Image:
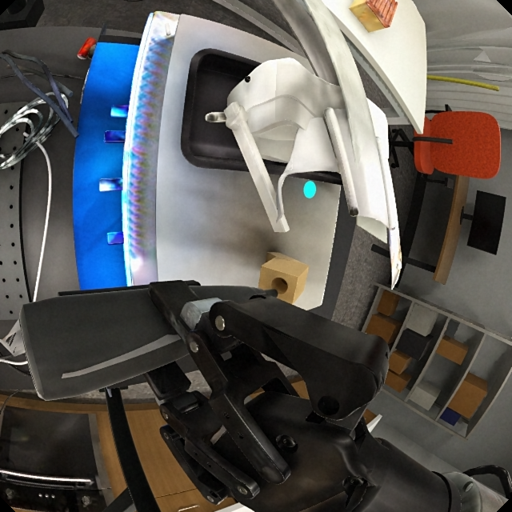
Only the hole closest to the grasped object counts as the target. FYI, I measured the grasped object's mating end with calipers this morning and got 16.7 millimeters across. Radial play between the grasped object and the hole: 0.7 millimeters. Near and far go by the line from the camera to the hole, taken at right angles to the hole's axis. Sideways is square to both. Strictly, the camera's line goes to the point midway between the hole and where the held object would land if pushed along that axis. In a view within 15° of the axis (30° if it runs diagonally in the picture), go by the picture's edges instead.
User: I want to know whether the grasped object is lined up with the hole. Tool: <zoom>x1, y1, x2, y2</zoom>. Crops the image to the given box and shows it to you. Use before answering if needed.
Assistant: <zoom>210, 230, 310, 330</zoom>
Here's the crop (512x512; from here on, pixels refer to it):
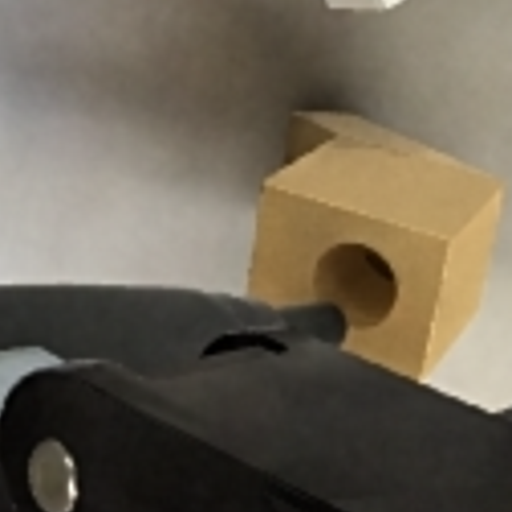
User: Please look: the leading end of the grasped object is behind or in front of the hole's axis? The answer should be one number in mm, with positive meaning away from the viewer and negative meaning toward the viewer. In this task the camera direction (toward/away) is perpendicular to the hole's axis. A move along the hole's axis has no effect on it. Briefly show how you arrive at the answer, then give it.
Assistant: Leading end at [325, 326], hole at [354, 285]
Gap along the axis ≈ 6.9 mm
Pushed straight in, it lands at [338, 314]
Its miss has a component of 31.3 px away from the viewer
Scale that way ≈ 4.31 px/mm
Offset = 31.3 / 4.31 = 7.3 mm
Final answer: 7.3
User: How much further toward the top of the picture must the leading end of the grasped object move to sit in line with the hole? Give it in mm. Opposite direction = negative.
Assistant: 2.0
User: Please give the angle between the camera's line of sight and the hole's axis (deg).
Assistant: 29
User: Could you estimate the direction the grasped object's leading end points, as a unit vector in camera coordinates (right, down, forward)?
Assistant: [0.53, -0.02, 0.85]
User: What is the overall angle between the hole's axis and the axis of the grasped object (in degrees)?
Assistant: 13
